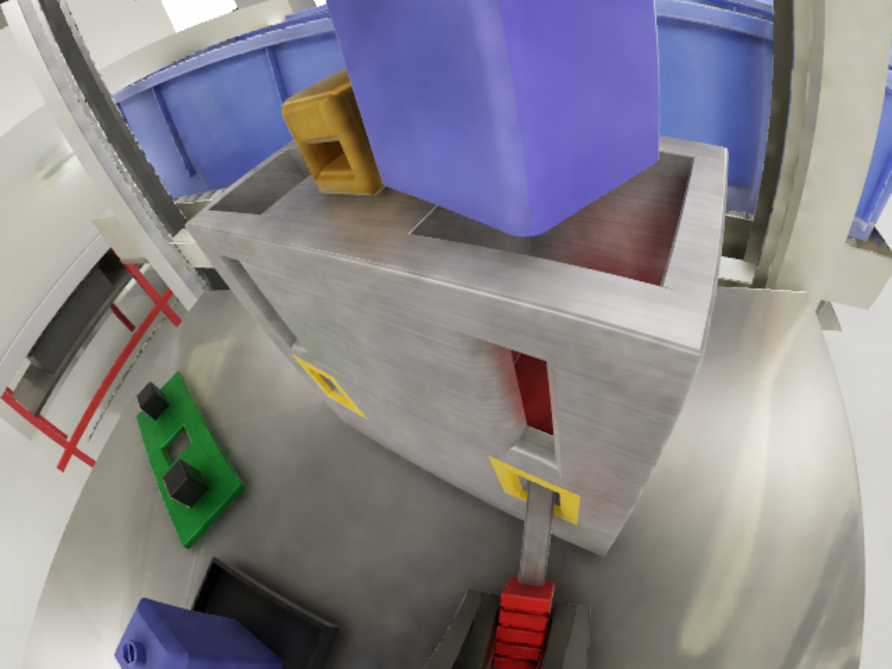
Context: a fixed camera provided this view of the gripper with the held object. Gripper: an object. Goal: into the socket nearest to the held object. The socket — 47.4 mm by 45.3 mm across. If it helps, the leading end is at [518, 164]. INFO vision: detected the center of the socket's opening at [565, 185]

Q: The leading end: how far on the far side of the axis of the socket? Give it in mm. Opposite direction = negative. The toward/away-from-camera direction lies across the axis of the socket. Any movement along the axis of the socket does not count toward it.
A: 4
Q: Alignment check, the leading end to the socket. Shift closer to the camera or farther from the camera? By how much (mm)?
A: closer, 4 mm
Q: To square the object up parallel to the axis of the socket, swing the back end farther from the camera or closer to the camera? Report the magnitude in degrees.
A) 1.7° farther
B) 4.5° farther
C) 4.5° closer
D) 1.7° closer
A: C
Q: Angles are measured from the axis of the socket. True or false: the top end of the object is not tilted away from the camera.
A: False
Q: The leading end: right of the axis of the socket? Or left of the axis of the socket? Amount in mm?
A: left, 9 mm
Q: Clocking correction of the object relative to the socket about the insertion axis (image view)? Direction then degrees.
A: CCW 17.5 deg
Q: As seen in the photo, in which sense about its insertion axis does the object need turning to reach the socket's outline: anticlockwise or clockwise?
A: anticlockwise
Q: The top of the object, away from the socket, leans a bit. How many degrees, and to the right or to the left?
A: 2.6° to the right
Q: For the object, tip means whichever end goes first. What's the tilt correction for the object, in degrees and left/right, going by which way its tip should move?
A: 2.6° right
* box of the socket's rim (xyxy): [409, 136, 693, 285]
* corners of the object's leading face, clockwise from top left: [376, 184], [511, 125], [665, 158], [528, 244]
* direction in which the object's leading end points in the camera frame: [0.21, 0.70, 0.68]
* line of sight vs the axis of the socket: 60.7°
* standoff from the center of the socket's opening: 4 mm
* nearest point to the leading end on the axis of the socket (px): [563, 167]
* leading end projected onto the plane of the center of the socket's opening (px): [521, 182]
